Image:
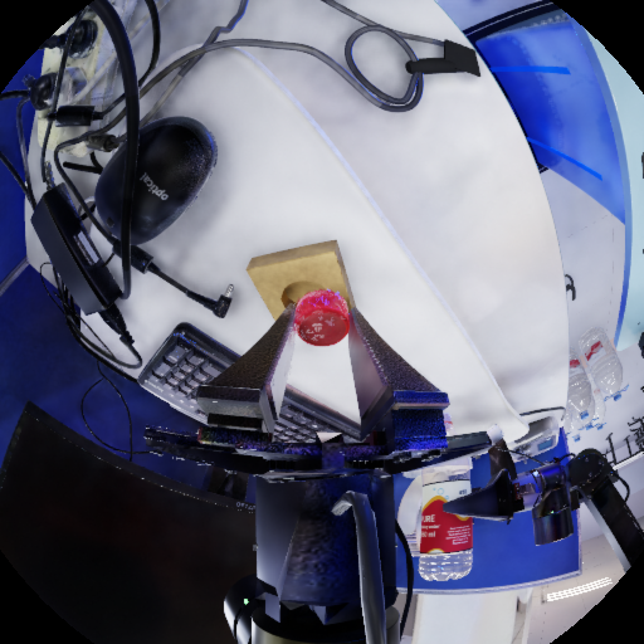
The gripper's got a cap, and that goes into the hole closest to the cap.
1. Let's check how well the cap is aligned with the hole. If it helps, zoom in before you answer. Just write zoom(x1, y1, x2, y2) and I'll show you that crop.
zoom(220, 210, 360, 350)
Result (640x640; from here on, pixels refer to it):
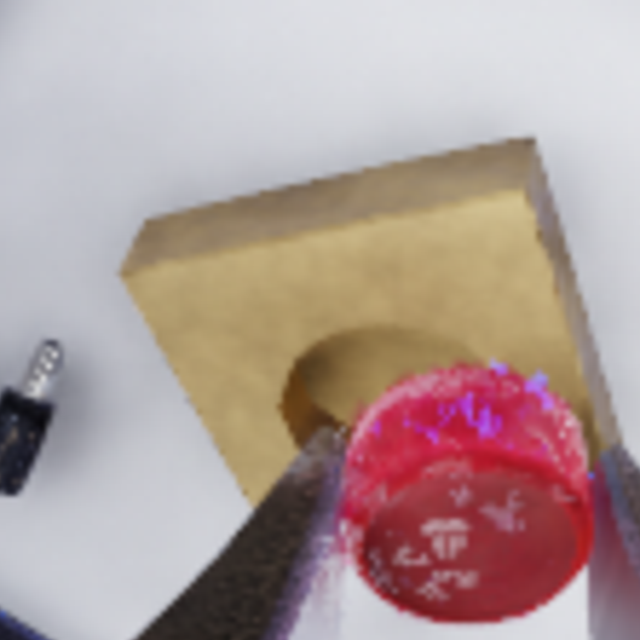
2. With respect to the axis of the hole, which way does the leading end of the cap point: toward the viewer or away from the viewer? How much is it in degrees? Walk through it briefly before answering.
Leading end at (462, 448)
10 mm back along its center line: (464, 500)
If it were straight, that would be at (453, 503)
The difference has a component of 4.4 px toward the viewer
At about 5.3 px/mm, that's 4.4 / 5.3 = 0.8 mm
Its tail end leans asin(0.8 / 10) = 5° that way, so its leading end points away from the viewer
=> 5° away
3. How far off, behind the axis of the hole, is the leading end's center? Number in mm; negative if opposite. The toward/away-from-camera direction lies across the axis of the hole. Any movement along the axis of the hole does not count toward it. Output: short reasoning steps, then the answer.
Leading end at (462, 448), hole at (395, 415)
Gap along the axis ≈ 17.5 mm
Pushed straight in, it lands at (476, 364)
Its miss has a component of 65.6 px toward the viewer
Scale that way ≈ 5.0 px/mm
Offset = 65.6 / 5.0 = 13.1 mm
=> -13.1
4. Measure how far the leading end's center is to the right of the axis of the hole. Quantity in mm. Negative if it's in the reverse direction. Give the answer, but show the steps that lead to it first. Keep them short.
Leading end at (462, 448), hole at (395, 415)
Gap along the axis ≈ 17.5 mm
Pushed straight in, it lands at (476, 364)
Its miss has a component of 69.5 px to the right
Scale that way ≈ 6.79 px/mm
Offset = 69.5 / 6.79 = 10.2 mm
=> 10.2
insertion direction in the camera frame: [0.11, -0.73, 0.67]
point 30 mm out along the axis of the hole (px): (362, 566)
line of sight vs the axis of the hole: 44°
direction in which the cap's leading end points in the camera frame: [-0.02, -0.69, 0.72]
